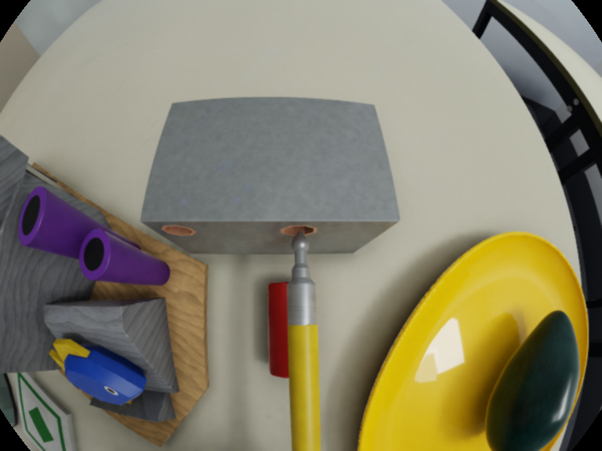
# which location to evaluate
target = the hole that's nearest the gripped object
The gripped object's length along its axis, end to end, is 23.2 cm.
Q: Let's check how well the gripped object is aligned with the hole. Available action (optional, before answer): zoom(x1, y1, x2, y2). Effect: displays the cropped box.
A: zoom(250, 220, 350, 320)
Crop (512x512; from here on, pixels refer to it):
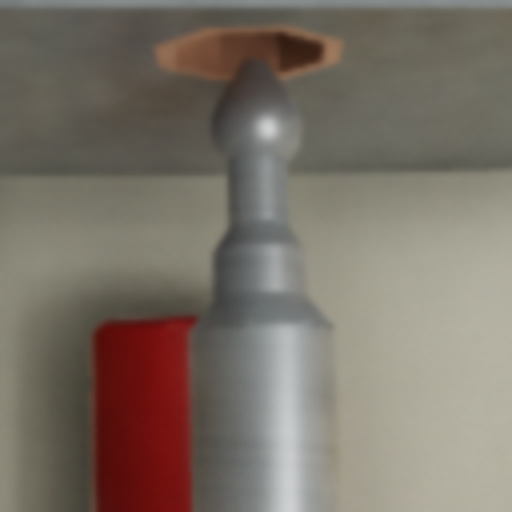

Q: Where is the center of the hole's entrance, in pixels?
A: (248, 55)

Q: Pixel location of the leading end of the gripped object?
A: (254, 62)

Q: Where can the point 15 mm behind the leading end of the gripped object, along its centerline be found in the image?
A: (260, 289)

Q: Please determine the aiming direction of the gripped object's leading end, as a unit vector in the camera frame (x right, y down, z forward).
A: [-0.03, -0.93, 0.36]

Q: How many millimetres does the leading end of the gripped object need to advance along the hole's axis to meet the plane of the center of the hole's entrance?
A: 0.6 mm

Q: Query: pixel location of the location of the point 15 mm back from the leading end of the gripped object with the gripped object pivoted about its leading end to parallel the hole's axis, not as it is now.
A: (261, 291)

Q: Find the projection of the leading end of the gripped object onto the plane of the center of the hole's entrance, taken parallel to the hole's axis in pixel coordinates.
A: (254, 52)

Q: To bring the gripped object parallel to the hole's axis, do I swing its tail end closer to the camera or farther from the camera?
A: Farther
